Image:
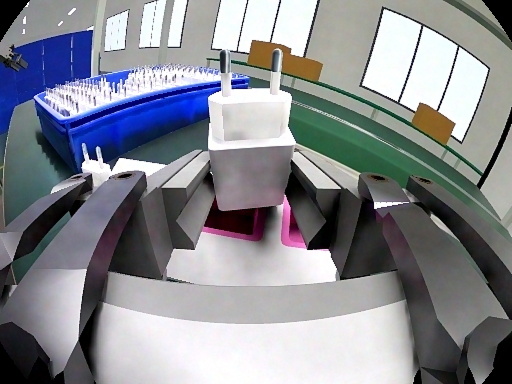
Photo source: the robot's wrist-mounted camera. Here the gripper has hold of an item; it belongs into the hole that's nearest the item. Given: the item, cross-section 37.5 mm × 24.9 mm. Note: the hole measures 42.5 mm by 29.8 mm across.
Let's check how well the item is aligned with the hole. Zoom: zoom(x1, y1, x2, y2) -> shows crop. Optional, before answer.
zoom(80, 0, 390, 310)
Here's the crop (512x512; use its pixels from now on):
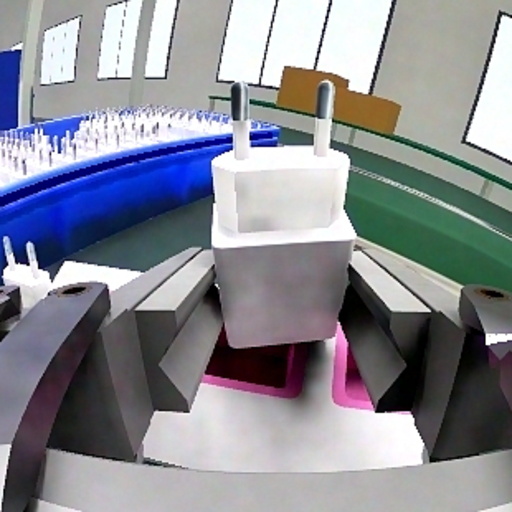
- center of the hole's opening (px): [237, 342]
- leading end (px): [279, 317]
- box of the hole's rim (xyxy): [171, 300, 298, 389]
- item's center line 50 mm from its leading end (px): [281, 192]
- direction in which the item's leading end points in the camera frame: [-0.03, 0.65, 0.76]
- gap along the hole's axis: 7.9 mm
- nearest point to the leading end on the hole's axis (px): [236, 331]
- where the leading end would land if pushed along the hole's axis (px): [277, 328]

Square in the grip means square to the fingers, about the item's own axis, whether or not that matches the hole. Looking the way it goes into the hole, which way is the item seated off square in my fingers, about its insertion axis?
Counterclockwise

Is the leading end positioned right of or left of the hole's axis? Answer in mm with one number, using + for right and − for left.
14.9

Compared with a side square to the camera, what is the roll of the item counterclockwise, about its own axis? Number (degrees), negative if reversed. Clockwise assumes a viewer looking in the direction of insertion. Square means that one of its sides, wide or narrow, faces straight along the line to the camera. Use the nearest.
7.8

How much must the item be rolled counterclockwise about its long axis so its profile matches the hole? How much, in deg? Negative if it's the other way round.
-15.7

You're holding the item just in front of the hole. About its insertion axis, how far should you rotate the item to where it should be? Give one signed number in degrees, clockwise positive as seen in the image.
+15.7°

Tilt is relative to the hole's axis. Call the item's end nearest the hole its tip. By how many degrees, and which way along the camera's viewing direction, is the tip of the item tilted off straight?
8.1° toward the camera

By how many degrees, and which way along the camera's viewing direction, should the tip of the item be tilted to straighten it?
8.1° away from the camera

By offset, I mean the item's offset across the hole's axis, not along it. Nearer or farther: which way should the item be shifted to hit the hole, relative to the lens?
Nearer

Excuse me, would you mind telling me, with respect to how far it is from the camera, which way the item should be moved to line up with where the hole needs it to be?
Nearer the camera
